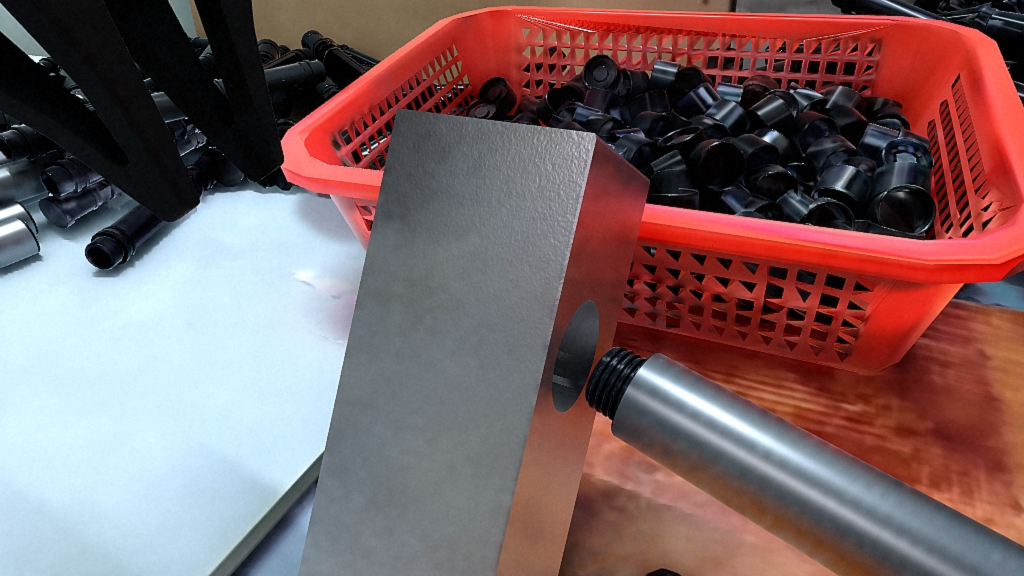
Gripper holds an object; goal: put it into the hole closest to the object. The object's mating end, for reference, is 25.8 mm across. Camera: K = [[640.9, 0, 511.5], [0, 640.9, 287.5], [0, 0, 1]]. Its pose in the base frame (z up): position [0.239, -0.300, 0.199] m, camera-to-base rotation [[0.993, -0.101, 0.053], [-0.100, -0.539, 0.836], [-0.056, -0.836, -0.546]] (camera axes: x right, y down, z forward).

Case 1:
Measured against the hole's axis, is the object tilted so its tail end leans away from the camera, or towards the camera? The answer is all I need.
Towards

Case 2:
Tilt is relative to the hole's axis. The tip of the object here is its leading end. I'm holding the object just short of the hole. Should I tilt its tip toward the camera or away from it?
Toward the camera.

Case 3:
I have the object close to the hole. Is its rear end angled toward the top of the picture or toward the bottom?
Bottom

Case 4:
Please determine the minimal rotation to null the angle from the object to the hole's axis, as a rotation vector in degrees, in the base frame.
[-5, -7, 11]

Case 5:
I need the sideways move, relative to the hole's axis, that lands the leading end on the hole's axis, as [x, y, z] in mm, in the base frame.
[-3.7, -5.5, 9.6]

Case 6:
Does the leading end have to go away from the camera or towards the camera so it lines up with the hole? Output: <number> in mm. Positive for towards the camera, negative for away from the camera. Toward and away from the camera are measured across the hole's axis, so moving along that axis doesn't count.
11
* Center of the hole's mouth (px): (577, 356)
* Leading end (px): (602, 373)
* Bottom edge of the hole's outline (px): (561, 412)
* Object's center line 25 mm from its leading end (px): (681, 420)
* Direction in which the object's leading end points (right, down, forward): [-0.77, -0.42, 0.47]
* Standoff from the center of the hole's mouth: 5 mm
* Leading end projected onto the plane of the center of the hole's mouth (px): (586, 369)
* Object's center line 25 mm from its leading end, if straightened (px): (690, 400)
